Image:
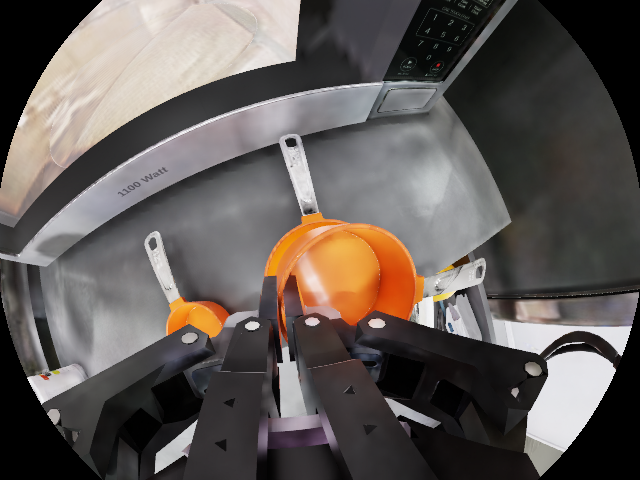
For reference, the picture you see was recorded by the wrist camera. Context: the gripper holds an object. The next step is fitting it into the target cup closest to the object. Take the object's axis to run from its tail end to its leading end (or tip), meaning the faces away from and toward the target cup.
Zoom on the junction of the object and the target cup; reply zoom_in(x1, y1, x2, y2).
zoom_in(250, 180, 460, 390)
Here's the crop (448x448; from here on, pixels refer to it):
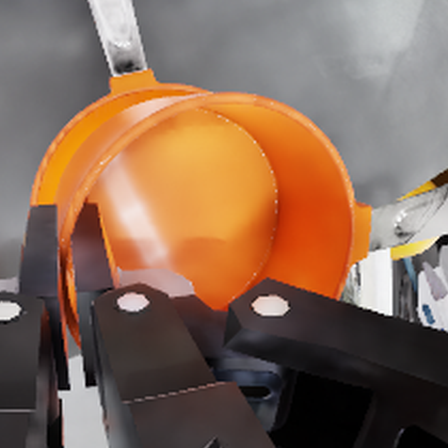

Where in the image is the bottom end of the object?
[175, 221]

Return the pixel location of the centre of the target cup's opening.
[169, 217]

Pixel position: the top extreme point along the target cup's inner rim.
[168, 88]

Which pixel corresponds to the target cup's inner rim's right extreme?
[291, 214]

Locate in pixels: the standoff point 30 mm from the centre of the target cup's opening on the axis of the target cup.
[187, 217]

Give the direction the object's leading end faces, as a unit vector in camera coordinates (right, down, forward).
[-0.28, -0.09, 0.96]

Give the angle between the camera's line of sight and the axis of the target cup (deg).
9 deg

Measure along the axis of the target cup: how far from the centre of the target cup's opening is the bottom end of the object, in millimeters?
Can't tell exactly from nearly end-on: roughly 15 to 31 mm. A side view would settle it.

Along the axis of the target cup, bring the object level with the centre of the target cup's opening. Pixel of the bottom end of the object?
[166, 221]

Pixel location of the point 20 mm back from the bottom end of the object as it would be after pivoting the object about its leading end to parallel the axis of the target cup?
[189, 222]

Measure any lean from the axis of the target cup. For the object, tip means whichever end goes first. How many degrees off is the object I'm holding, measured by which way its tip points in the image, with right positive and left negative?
-10°

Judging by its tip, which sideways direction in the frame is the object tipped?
Left

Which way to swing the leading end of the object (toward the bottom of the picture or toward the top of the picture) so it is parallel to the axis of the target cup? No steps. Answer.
Down

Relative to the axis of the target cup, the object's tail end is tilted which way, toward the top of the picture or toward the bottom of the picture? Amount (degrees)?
Down, 15 deg
